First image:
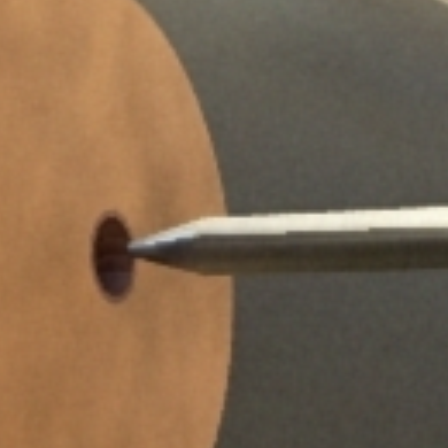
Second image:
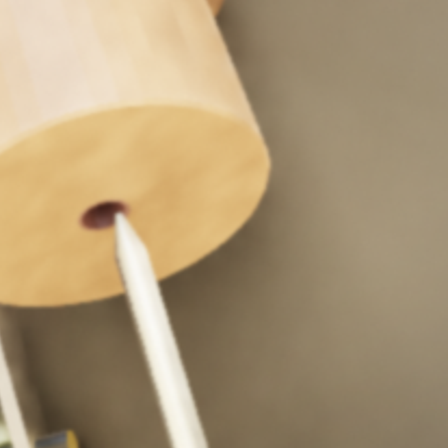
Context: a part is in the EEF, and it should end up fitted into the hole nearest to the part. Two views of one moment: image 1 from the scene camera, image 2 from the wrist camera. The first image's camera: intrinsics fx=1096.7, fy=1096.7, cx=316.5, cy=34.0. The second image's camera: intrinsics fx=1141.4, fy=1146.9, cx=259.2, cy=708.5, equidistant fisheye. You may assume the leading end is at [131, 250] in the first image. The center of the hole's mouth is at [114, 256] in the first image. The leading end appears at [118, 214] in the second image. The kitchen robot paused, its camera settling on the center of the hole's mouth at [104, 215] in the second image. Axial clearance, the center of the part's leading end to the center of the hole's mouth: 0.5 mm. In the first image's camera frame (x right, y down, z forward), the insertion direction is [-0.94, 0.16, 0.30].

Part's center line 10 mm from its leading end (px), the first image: [257, 245]
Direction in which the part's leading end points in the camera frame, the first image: [-0.95, 0.09, 0.31]
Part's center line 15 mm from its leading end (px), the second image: [149, 318]
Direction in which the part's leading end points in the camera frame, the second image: [-0.29, -0.96, 0.05]
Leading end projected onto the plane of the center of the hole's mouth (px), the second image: [117, 211]
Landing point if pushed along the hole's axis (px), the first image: [125, 250]

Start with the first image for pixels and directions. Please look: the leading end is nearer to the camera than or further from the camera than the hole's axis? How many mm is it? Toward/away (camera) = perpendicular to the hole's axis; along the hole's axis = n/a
2 mm further

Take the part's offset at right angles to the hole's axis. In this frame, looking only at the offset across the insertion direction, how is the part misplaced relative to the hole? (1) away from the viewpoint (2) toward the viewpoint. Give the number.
1

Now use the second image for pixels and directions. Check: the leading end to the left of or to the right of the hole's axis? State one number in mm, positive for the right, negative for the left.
2
